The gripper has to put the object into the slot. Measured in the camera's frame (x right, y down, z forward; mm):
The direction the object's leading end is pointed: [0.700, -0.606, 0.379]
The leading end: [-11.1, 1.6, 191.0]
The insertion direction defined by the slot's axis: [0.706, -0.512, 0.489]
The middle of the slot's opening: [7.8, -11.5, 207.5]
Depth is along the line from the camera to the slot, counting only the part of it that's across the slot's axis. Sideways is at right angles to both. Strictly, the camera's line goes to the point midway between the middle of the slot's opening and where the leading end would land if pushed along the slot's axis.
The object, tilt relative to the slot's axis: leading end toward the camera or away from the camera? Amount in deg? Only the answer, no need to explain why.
Toward, 7 degrees
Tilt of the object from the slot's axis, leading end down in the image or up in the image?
Up
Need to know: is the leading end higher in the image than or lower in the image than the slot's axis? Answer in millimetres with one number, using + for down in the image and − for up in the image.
-0.5
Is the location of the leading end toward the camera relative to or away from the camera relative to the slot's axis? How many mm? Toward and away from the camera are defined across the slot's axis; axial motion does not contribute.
Toward, 3.1 mm
